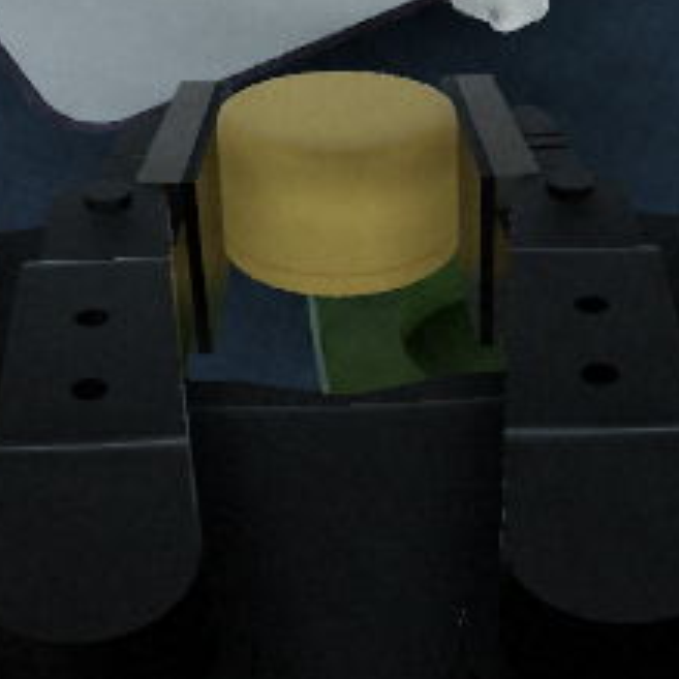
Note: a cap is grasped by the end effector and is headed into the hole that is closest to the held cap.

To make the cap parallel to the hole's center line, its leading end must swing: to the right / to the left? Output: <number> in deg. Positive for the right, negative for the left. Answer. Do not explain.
-1

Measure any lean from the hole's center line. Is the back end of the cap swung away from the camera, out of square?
Yes

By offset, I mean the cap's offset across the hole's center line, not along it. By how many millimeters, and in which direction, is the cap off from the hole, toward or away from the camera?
9 mm toward the camera

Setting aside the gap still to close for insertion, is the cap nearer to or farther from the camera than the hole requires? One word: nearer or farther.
nearer

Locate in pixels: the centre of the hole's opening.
(508, 319)

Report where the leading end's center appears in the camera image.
(341, 237)

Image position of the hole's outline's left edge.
(397, 318)

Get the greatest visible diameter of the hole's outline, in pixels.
222

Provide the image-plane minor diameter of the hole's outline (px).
154

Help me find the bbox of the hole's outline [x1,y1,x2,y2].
[397, 247, 618, 402]

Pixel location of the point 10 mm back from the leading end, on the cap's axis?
(338, 169)

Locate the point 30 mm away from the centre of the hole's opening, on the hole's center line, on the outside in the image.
(519, 167)

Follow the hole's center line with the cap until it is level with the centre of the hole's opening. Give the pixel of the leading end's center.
(348, 361)

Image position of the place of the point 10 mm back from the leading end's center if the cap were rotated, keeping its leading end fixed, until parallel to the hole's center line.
(338, 179)
